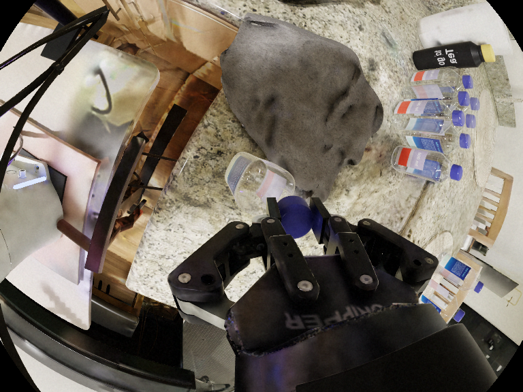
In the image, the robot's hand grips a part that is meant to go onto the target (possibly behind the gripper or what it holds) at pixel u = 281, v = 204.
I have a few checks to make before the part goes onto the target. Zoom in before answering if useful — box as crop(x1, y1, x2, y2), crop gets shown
crop(240, 150, 340, 250)
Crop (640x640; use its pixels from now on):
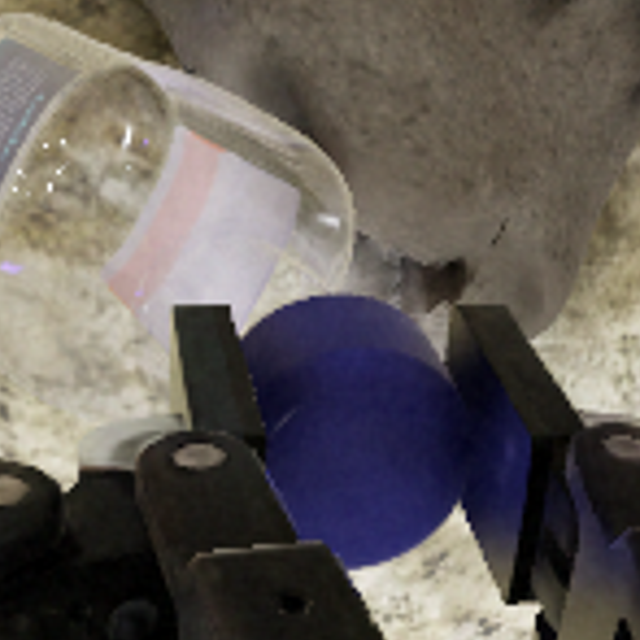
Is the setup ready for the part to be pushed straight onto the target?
No. Tilt the part's back end 12° to the right and 5° toward the top of the picture, pivoting on its leading end. Move the part 4 mm to the left and 3 mm toward the top of the picture. Then slide it straight on.
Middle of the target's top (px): (266, 352)
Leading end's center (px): (329, 402)
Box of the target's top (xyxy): [179, 264, 349, 437]
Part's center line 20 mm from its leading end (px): (358, 478)
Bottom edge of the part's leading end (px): (321, 504)
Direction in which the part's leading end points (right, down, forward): [-0.05, -0.38, 0.92]
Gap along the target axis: 14 mm
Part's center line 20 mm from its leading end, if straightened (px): (394, 461)
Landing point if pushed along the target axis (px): (290, 367)
